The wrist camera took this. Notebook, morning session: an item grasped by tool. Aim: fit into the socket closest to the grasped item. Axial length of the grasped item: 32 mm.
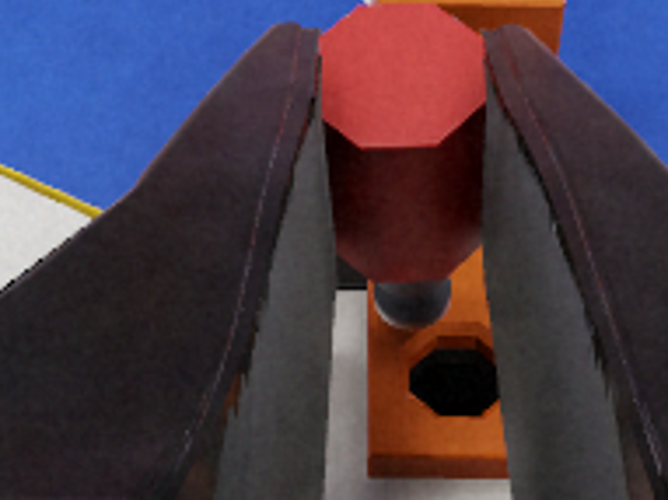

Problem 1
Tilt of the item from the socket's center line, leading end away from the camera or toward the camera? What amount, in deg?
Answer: Away, 9°
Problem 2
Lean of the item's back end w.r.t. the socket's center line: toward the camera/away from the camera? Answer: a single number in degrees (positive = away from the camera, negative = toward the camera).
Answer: -9
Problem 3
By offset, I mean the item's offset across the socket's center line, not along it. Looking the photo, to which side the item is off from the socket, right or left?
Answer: Left
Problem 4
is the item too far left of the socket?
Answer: yes
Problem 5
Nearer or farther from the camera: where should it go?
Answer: nearer
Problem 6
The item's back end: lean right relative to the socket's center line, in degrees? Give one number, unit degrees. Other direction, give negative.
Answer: -4
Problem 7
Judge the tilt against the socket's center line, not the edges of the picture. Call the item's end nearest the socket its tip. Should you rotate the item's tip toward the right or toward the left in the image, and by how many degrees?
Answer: Toward the left, 4°
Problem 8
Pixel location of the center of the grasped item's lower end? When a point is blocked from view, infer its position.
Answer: [414, 318]
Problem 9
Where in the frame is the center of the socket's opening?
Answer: [457, 369]
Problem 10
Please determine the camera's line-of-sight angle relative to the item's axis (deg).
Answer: 30°
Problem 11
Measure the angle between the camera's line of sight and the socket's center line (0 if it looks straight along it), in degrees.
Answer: 37°
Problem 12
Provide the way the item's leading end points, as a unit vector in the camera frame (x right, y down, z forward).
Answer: [0.02, 0.63, 0.77]
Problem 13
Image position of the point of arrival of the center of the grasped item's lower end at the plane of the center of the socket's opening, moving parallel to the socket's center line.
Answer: [413, 328]
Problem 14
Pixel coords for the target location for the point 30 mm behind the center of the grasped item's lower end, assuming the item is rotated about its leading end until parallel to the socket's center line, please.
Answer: [436, 37]
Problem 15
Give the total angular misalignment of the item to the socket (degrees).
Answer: 10°
